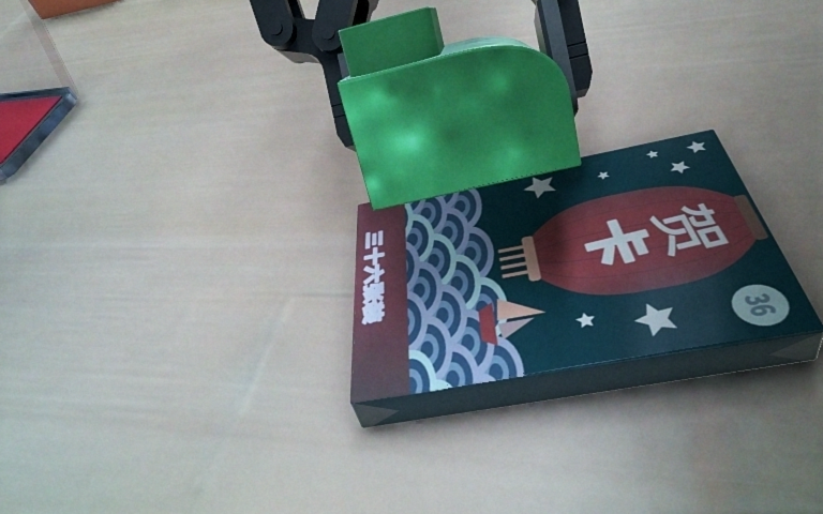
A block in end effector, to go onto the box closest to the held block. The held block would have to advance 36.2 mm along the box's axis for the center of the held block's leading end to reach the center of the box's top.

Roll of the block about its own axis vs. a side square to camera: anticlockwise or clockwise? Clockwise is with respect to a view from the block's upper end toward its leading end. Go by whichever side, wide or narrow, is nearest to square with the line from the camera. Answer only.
Clockwise
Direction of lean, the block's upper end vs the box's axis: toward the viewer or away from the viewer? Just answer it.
Away
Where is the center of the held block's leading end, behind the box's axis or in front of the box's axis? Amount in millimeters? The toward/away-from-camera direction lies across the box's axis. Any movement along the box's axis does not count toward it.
14.2 mm behind
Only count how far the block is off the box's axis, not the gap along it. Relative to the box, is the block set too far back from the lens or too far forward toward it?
Too far back from the lens, 14.2 mm.
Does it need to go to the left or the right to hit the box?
right
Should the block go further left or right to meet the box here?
right
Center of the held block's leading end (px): (472, 165)
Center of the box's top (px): (546, 254)
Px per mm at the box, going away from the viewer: 2.1
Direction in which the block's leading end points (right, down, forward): [0.24, 0.91, 0.34]
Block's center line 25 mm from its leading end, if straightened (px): (457, 104)
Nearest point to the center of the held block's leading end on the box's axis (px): (535, 180)
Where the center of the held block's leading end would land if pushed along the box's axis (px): (490, 236)
